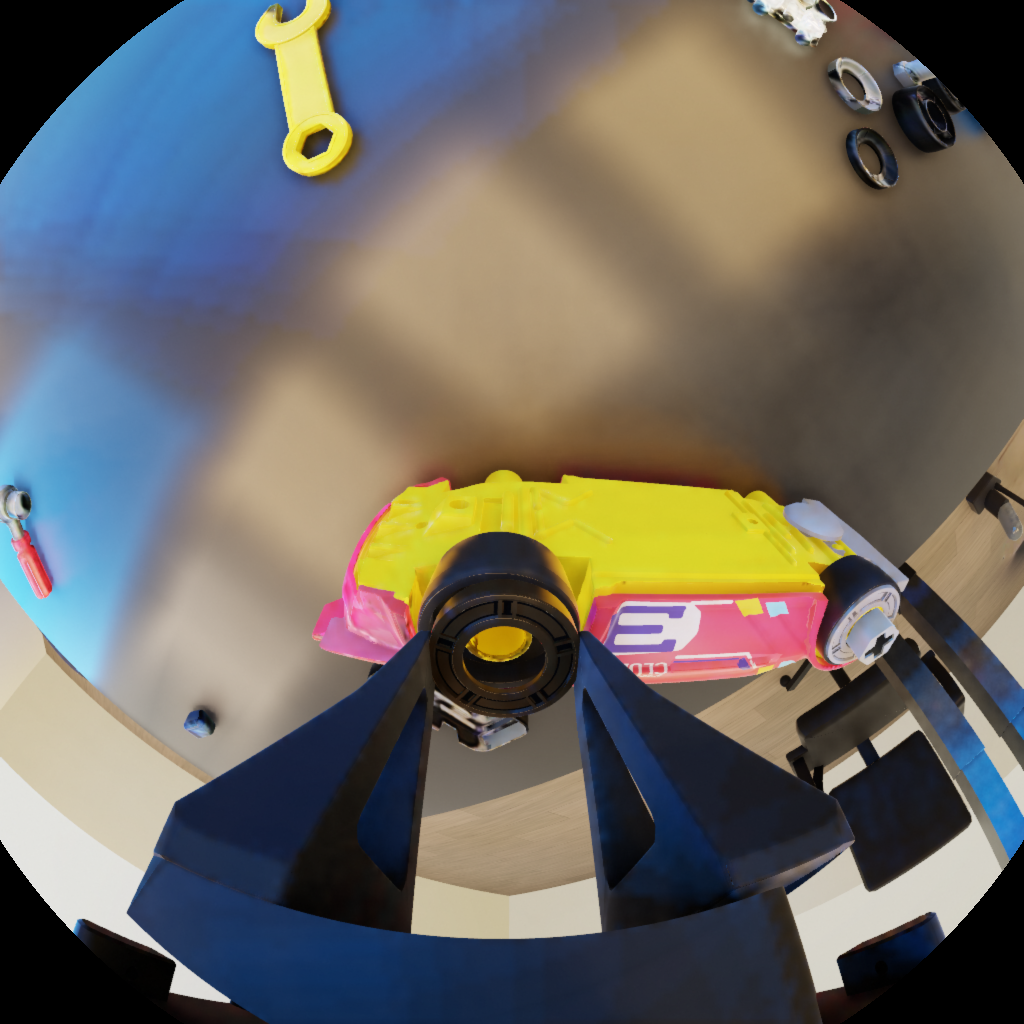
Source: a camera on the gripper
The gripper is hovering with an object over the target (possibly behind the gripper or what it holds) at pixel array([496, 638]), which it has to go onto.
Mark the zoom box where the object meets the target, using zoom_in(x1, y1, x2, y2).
zoom_in(410, 530, 620, 740)
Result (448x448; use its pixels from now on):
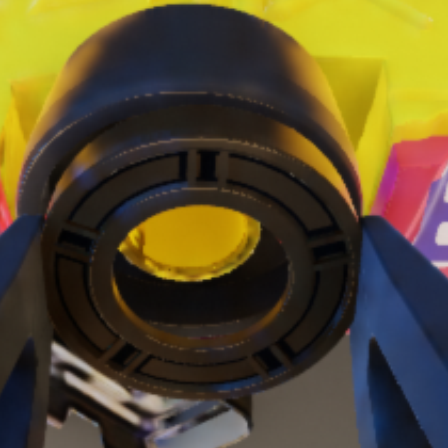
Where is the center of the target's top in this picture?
x=185, y=232
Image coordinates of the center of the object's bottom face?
x=201, y=242
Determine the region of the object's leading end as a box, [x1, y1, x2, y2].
[46, 104, 354, 357]
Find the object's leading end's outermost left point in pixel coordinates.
x=46, y=235
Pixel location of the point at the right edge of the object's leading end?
x=354, y=244
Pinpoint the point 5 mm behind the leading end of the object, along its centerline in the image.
x=201, y=265
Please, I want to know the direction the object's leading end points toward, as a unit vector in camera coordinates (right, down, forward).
[-0.02, -0.27, 0.96]
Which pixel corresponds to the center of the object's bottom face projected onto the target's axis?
x=183, y=268
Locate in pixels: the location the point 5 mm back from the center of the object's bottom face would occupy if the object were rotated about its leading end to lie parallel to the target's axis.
x=200, y=271
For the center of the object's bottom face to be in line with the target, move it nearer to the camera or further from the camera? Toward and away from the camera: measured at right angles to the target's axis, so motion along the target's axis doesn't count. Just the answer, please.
Further
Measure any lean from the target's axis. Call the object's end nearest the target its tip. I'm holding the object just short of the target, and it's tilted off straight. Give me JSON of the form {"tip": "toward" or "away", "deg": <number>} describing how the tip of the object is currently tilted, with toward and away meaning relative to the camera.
{"tip": "away", "deg": 11.2}
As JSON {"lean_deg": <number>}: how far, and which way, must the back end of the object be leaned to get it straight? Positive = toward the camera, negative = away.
{"lean_deg": -11.2}
